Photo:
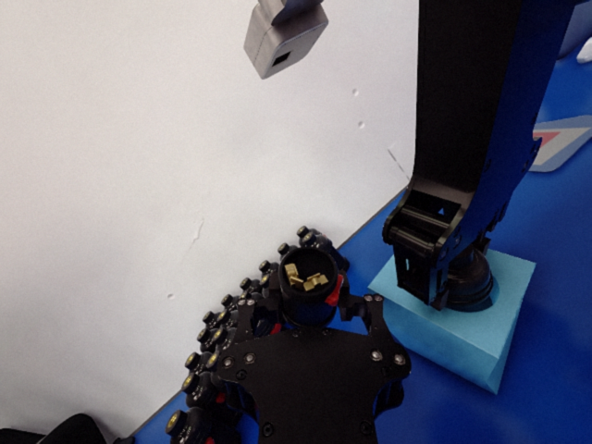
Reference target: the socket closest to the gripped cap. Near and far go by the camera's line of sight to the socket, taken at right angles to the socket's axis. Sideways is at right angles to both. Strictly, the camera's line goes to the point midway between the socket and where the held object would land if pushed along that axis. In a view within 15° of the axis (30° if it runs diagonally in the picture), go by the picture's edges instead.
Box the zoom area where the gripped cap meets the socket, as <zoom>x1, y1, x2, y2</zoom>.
<zoom>350, 170, 510, 330</zoom>
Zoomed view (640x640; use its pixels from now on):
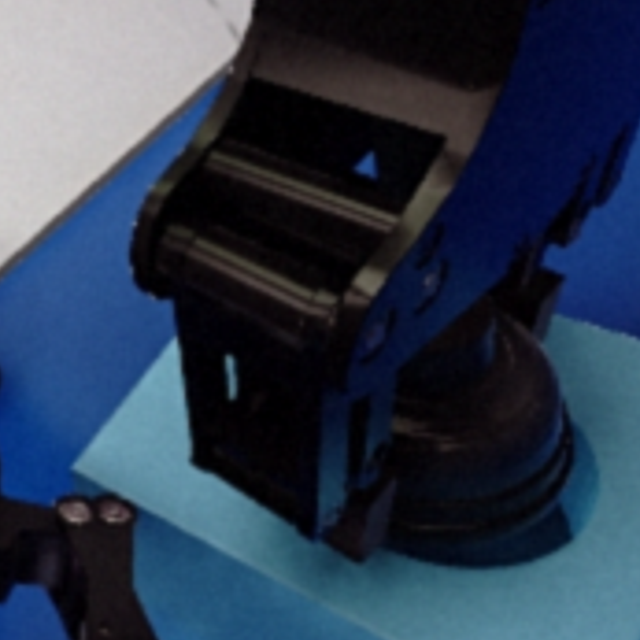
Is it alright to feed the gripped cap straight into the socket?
No. Tilt the gripped cap's back end 5 deg to the right, pivoting on its leading end. Shift the gripped cap 2.8 mm to the right. Then slide it straight in.
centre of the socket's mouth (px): [429, 445]
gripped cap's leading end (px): [410, 435]
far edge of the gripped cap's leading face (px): [428, 343]
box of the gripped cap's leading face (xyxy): [269, 341, 570, 548]
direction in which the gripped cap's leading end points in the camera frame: [0.34, 0.76, 0.56]
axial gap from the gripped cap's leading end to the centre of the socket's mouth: 1.7 mm
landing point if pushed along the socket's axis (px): [408, 441]
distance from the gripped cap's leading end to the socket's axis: 2.8 mm
